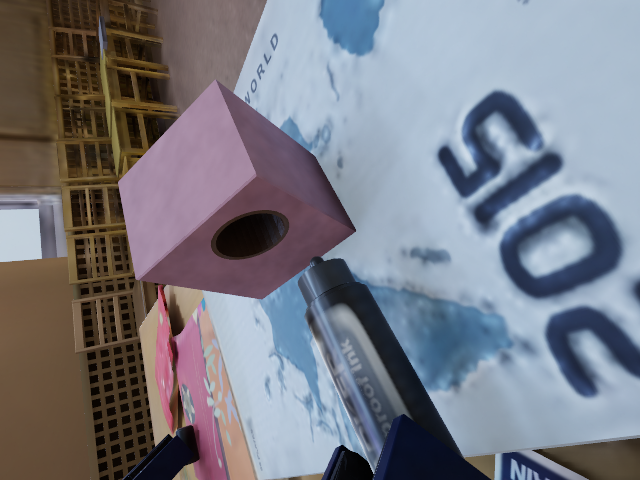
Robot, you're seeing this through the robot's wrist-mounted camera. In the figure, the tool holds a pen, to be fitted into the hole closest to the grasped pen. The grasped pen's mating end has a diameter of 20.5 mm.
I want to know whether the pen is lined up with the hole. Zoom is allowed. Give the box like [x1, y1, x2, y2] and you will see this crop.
[100, 100, 480, 480]
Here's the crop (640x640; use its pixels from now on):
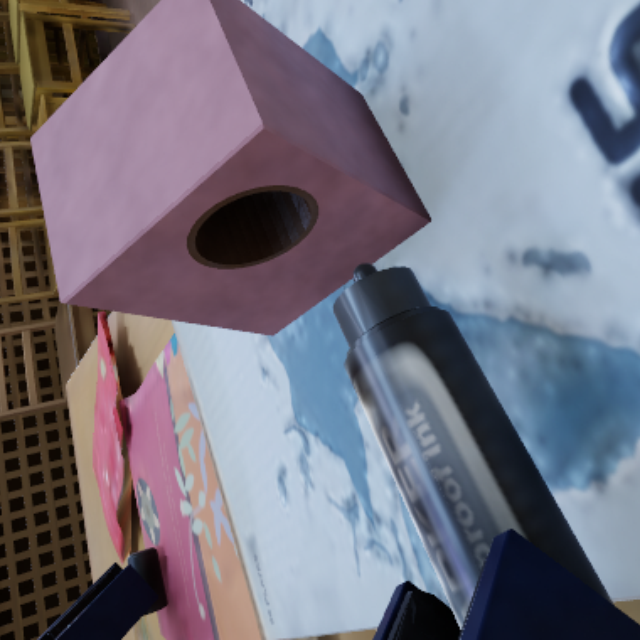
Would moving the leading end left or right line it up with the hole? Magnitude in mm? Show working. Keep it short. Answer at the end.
Leading end at (360, 265), hole at (255, 230)
Gap along the axis ≈ 12.1 mm
Pushed straight in, it lands at (336, 214)
Its miss has a component of 81.2 px right
Scale that way ≈ 5.39 px/mm
Offset = 81.2 / 5.39 = 15.1 mm
=> left, 15.1 mm
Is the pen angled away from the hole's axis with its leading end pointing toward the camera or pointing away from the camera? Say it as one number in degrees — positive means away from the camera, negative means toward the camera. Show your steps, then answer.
If it were straight, the pen would be seen about 64° from end-on
It's seen about 66° from end-on
Its rear end leans 66 - 64 = 2° away from the camera, so its leading end points toward the camera
=> -2
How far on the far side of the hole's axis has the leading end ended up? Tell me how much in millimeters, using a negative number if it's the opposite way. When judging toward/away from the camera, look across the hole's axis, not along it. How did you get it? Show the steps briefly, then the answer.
Leading end at (360, 265), hole at (255, 230)
Gap along the axis ≈ 12.1 mm
Pushed straight in, it lands at (336, 214)
Its miss has a component of 16.5 px away from the camera
Scale that way ≈ 2.85 px/mm
Offset = 16.5 / 2.85 = 5.8 mm
=> 5.8
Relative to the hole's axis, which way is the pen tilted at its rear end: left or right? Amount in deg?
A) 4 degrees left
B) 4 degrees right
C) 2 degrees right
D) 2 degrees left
C
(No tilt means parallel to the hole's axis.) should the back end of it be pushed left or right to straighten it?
left
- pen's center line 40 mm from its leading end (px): (466, 475)
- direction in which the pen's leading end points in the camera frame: [-0.42, -0.79, 0.44]
